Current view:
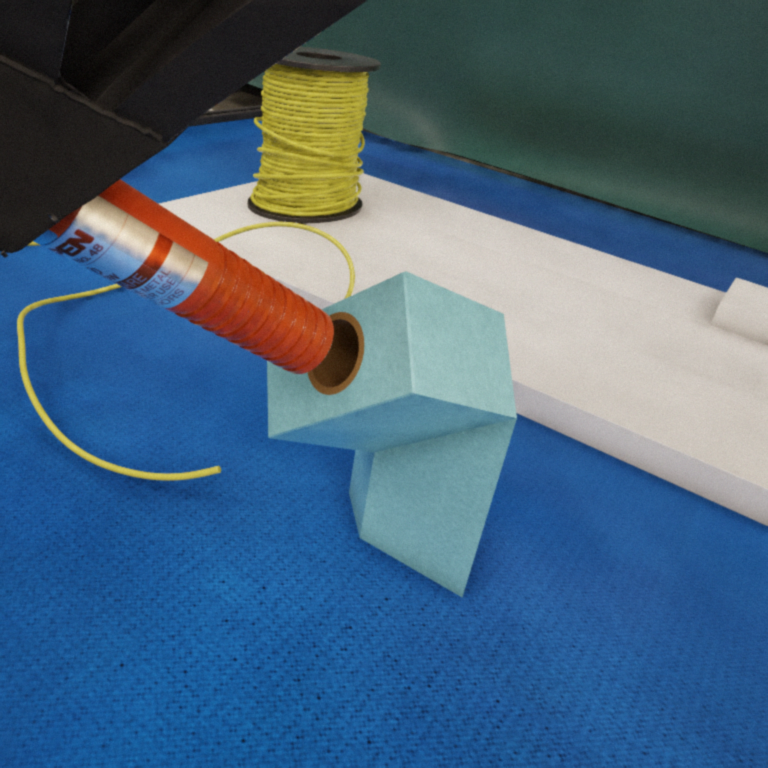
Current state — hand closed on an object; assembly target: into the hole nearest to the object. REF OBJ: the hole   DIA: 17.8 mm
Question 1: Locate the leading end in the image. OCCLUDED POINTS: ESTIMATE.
[308, 343]

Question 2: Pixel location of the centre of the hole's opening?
[334, 353]

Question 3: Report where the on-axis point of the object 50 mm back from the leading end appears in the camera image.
[134, 242]

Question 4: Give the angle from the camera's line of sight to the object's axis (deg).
48°

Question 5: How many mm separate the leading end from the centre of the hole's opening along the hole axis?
10.8 mm

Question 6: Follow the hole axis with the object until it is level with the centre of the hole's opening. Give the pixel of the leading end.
[340, 351]

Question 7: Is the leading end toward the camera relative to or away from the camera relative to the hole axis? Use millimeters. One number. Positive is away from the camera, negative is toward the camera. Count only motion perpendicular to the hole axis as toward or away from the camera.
-2.4

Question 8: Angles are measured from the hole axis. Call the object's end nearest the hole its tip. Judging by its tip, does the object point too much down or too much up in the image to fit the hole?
down

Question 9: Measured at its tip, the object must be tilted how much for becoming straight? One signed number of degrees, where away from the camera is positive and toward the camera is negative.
-4°

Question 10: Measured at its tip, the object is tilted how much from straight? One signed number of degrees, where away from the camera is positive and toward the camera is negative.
+4°

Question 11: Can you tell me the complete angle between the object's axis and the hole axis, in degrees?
12°
